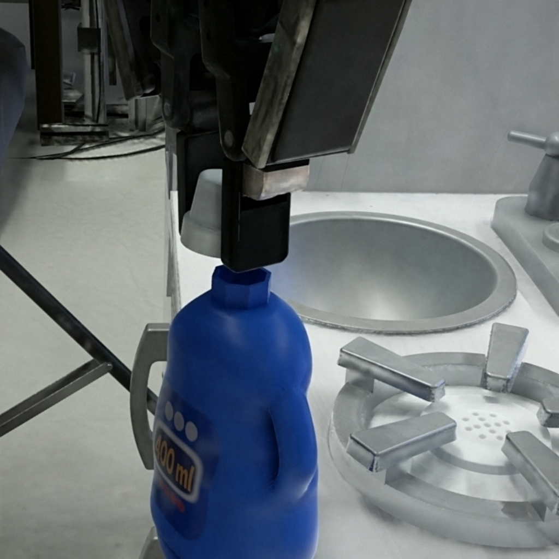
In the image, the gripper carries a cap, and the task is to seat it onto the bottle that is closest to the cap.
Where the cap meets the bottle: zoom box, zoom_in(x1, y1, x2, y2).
zoom_in(120, 160, 290, 330)
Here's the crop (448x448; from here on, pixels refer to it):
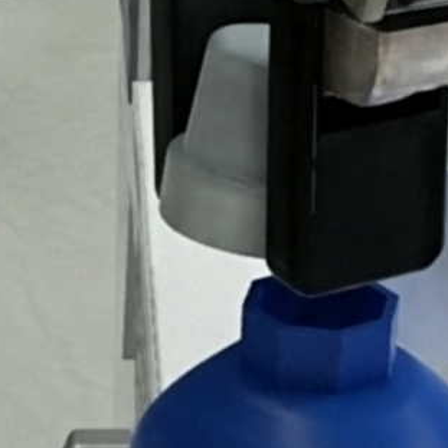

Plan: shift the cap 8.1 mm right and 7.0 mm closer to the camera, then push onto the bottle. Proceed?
No. Swing the cap's tail end 7.4° left and 4.3° closer to the camera, pivoting on its leading end. Then make that move, and push it straight on.

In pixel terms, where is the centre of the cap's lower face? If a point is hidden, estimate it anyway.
[257, 227]

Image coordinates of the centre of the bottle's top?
[320, 299]

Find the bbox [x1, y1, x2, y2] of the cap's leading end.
[158, 191, 357, 265]

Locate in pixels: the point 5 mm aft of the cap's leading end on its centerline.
[264, 189]

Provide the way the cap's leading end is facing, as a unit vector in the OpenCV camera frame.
[-0.18, 0.92, 0.35]

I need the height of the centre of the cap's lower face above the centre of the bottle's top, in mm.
6.3

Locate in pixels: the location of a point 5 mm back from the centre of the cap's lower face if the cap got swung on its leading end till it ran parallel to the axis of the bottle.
[259, 190]

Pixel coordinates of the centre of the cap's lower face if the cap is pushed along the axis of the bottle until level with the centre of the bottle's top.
[256, 273]
